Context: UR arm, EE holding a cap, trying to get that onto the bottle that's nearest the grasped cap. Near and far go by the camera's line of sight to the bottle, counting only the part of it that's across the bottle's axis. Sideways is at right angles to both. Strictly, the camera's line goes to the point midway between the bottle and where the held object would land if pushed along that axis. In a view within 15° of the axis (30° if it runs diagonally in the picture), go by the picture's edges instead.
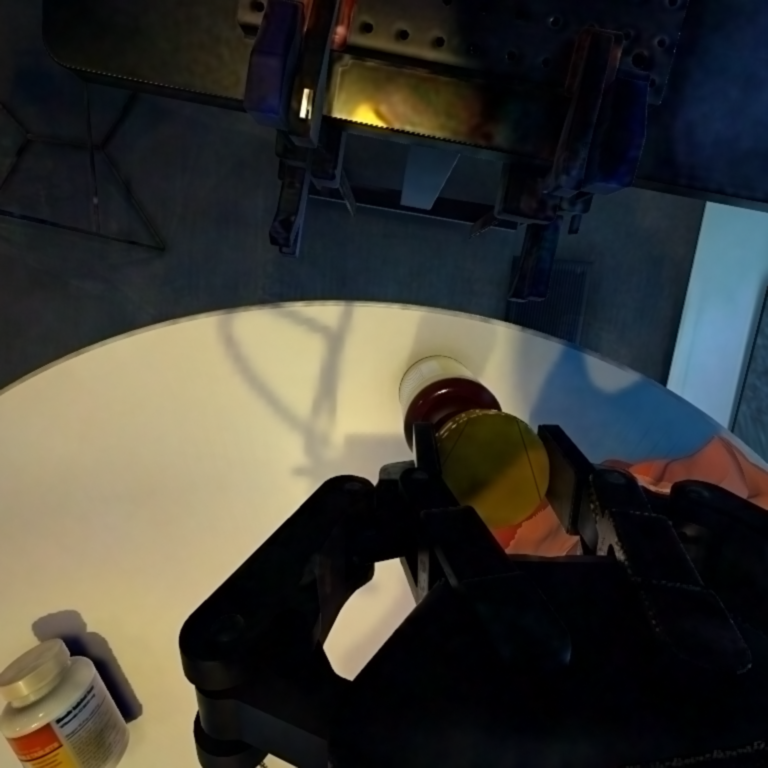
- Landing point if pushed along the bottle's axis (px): (467, 436)
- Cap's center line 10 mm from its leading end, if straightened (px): (488, 473)
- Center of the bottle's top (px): (463, 446)
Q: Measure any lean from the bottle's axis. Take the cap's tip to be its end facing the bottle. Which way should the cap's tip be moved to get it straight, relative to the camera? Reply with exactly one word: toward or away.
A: toward
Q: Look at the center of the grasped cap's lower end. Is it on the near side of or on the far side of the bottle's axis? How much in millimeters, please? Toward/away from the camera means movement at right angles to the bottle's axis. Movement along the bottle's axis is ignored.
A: Near side, 3 mm
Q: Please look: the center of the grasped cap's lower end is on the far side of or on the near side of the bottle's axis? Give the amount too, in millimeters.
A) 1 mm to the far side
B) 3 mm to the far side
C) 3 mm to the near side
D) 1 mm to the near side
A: C
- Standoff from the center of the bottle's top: 29 mm
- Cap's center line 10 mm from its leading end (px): (488, 468)
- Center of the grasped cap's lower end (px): (482, 462)
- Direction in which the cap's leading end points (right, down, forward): [0.01, -0.04, 1.00]
